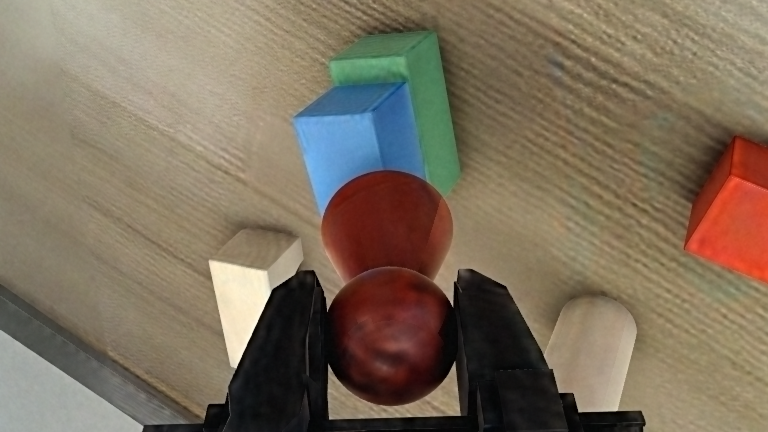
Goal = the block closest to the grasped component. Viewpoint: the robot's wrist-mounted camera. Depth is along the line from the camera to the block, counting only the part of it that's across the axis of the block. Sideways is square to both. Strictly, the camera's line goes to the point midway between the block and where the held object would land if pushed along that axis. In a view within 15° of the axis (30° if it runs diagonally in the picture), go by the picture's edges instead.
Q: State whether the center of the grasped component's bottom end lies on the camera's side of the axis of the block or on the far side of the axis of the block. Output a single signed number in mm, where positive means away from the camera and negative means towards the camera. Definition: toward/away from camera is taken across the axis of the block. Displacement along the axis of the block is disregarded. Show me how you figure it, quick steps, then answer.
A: Leading end at (387, 229), block at (351, 200)
Gap along the axis ≈ 12.5 mm
Pushed straight on, it lands at (403, 209)
Its miss has a component of 27.4 px towards the camera
Scale that way ≈ 2.5 px/mm
Offset = 27.4 / 2.5 = 11.0 mm
=> -11.0
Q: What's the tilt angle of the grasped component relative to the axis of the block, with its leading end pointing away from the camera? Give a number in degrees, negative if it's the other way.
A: 20
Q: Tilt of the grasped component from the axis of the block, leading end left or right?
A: left
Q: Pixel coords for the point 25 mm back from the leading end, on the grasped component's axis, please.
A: (388, 270)
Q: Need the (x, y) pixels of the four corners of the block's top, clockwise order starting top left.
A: (290, 117), (371, 112), (409, 280), (334, 276)
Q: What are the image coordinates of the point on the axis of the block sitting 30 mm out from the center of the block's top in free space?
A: (306, 248)
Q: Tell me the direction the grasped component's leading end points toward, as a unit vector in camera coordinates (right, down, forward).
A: [-0.01, -0.42, 0.91]
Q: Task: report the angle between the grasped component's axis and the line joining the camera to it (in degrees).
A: 26
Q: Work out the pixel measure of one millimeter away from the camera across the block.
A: 2.4
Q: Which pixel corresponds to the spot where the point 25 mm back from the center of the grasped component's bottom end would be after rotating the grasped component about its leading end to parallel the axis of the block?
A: (350, 274)
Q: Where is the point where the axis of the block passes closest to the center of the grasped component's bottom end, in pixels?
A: (333, 219)
